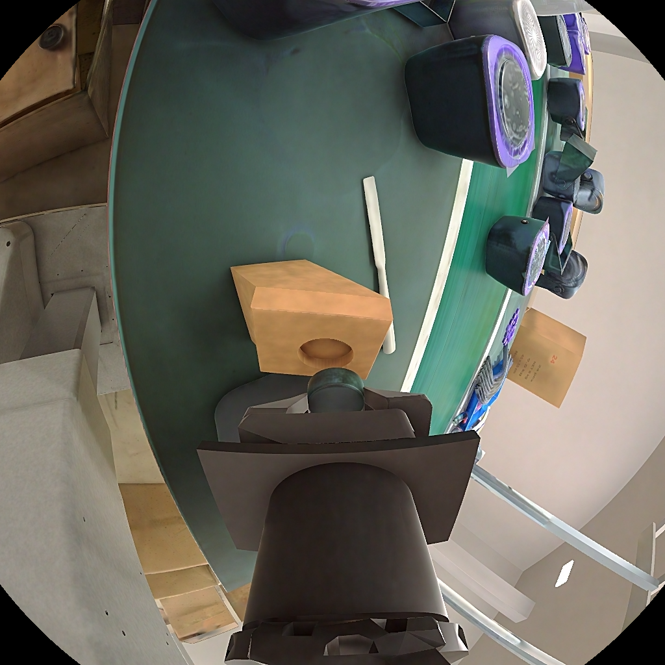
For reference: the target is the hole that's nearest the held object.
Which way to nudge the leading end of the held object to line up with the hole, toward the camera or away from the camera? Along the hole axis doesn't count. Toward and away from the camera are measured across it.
toward

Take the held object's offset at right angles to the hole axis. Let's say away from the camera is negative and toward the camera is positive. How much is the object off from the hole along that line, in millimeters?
-5.5 mm

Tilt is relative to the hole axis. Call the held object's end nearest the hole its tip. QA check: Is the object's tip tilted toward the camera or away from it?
The tip is tilted 16° away from the camera.

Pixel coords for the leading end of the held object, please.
(335, 387)

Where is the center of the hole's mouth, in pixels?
(325, 355)

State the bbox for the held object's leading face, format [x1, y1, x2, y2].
[307, 367, 363, 405]

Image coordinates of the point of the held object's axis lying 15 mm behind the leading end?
(336, 404)

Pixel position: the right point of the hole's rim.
(353, 355)

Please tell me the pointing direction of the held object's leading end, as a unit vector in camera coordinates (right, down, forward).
[-0.01, -0.58, 0.81]

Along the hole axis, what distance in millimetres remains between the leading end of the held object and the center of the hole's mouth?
23.0 mm

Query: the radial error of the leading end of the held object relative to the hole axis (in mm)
9.2 mm
